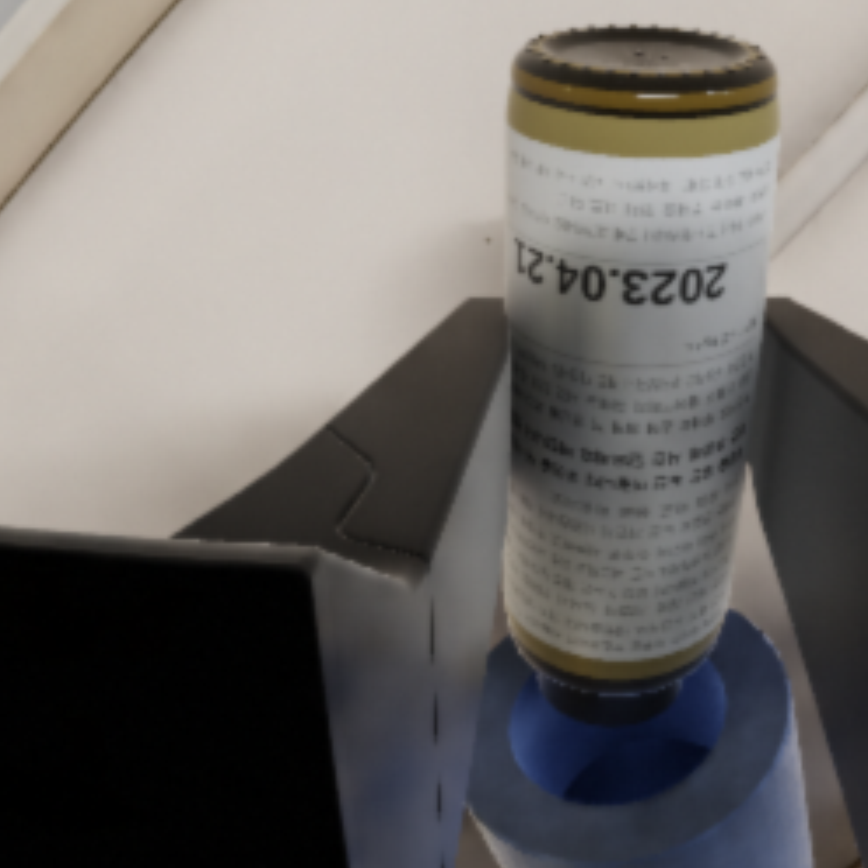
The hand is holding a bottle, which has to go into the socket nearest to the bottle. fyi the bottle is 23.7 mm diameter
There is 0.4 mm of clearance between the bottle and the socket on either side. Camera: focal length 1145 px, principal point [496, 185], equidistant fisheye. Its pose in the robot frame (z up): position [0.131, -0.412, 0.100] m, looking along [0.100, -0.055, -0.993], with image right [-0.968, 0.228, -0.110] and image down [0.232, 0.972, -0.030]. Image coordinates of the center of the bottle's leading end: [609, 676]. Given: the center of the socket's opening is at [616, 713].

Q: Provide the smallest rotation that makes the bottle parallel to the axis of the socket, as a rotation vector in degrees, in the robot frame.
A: [-8, 7, 13]

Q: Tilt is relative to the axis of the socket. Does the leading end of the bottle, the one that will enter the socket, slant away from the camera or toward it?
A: toward

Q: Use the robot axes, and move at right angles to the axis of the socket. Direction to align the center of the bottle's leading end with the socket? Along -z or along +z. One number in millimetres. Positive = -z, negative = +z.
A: -2.3

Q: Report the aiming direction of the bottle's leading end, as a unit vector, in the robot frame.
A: [0.25, 0.90, -0.35]

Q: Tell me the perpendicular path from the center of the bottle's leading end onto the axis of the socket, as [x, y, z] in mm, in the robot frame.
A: [0.2, 1.3, 2.3]

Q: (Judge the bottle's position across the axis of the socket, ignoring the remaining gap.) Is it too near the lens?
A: No

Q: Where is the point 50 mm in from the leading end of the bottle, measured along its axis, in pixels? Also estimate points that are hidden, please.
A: [635, 264]

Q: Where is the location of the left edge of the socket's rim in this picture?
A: [510, 745]

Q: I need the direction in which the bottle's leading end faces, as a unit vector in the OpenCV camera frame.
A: [0.00, 0.95, 0.32]

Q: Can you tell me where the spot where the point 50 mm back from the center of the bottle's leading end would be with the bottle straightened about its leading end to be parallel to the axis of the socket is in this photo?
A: [495, 321]

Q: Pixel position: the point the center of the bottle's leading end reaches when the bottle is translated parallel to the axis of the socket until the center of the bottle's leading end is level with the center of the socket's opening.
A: [615, 694]
